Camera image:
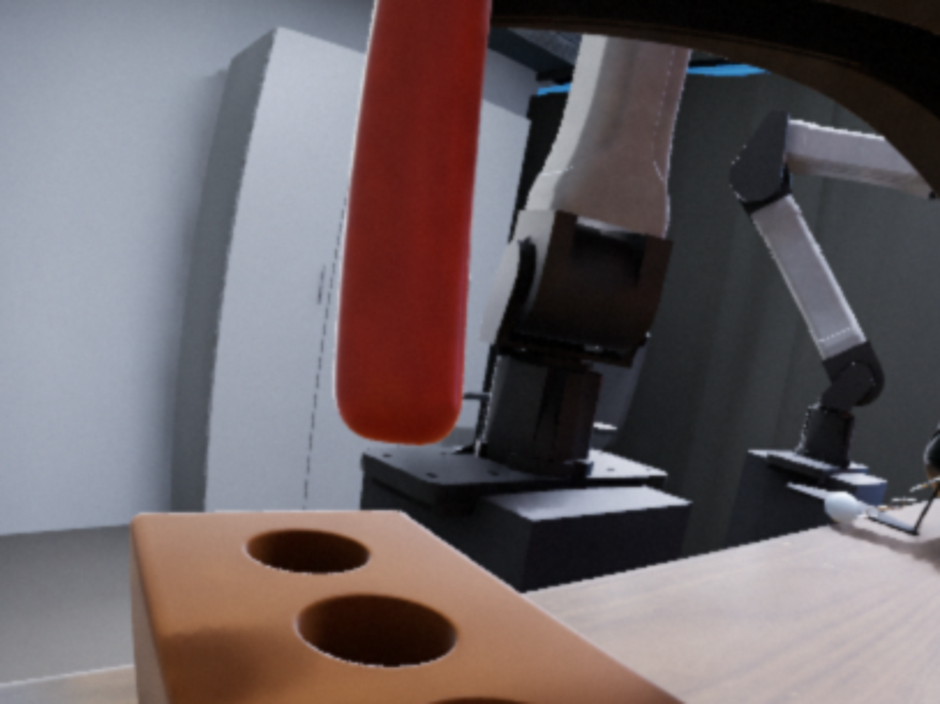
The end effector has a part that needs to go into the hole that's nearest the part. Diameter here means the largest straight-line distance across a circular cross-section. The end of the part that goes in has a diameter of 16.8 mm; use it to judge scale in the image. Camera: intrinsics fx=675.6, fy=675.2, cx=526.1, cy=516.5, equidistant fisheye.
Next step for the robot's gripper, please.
Tilt the part's top 4° to the right, pivoting on its leading end. Then push it straight in.
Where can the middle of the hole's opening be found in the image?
[376, 627]
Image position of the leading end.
[398, 442]
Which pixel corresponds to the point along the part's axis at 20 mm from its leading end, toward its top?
[413, 265]
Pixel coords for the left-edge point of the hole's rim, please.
[296, 617]
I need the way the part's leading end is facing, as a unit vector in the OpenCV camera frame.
[-0.11, 0.96, 0.26]
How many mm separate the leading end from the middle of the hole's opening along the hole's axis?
23.1 mm
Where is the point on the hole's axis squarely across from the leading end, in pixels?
[398, 442]
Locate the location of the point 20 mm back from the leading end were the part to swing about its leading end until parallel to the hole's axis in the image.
[425, 266]
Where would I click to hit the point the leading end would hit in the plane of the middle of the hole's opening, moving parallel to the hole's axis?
[376, 627]
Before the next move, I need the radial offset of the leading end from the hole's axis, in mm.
0.0
